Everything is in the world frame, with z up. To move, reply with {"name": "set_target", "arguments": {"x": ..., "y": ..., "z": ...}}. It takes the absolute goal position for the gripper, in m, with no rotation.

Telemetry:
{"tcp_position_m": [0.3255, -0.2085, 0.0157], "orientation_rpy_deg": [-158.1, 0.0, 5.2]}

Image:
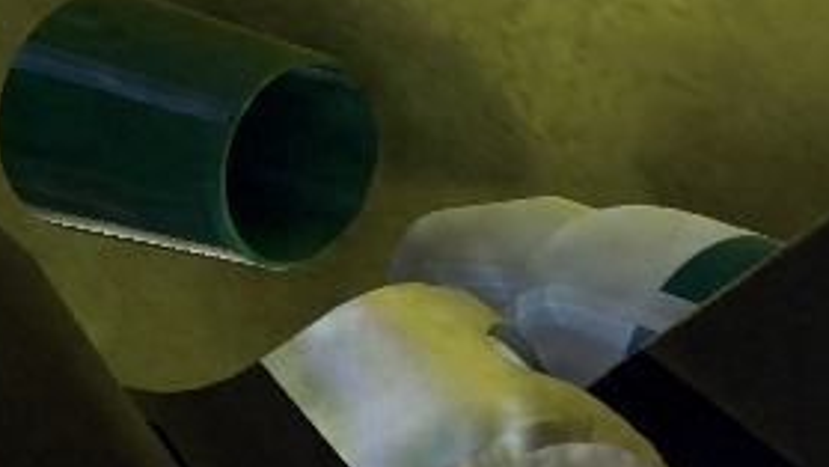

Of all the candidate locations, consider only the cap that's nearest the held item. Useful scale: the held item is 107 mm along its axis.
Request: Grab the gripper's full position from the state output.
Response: [0.3255, -0.2085, 0.0157]
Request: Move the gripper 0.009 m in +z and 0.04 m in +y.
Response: {"name": "set_target", "arguments": {"x": 0.3255, "y": -0.1685, "z": 0.0247}}
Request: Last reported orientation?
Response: [-158.1, 0.0, 5.2]
